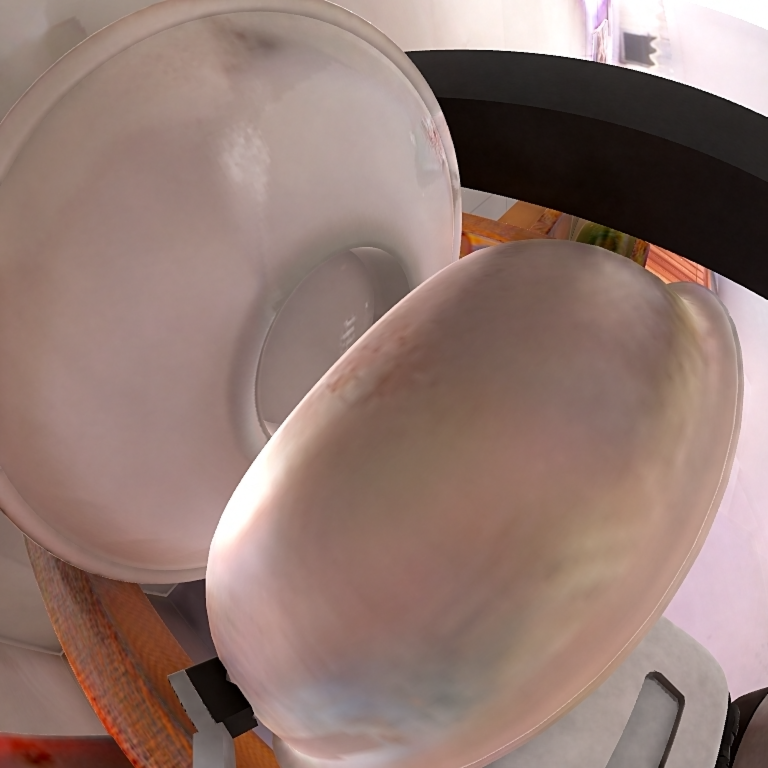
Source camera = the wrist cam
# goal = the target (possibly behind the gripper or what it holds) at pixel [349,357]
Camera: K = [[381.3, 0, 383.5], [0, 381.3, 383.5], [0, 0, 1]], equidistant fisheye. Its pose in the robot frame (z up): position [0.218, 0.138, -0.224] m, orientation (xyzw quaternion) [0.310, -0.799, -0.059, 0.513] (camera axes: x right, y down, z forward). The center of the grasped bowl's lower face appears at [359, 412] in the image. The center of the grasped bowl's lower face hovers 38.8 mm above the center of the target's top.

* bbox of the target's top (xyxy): [242, 228, 422, 469]
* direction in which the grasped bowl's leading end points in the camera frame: [-0.74, -0.65, 0.14]
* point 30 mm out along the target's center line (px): [395, 380]
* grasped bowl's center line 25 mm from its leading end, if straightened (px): [409, 441]
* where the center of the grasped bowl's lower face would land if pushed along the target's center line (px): [296, 374]
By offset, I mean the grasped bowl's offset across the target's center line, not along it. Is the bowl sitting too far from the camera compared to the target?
No
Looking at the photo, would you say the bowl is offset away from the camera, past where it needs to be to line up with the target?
No
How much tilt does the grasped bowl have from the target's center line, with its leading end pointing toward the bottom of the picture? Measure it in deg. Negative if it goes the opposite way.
-13
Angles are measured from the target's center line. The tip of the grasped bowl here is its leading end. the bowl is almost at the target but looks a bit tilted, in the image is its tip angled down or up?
its tip is angled up.
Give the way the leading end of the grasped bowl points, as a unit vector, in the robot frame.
[0.37, -0.15, -0.92]
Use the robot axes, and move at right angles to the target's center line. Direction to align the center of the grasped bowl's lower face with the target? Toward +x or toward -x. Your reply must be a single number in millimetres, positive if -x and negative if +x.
27.2
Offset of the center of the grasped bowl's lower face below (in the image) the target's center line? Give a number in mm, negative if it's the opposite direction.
19.8
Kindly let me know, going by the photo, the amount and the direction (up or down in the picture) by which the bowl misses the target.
Down, 19.8 mm
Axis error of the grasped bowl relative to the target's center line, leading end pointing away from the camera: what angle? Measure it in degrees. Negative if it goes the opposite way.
-20
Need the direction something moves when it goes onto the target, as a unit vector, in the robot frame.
[0.00, 0.00, -1.00]
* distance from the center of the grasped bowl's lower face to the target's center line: 37.9 mm
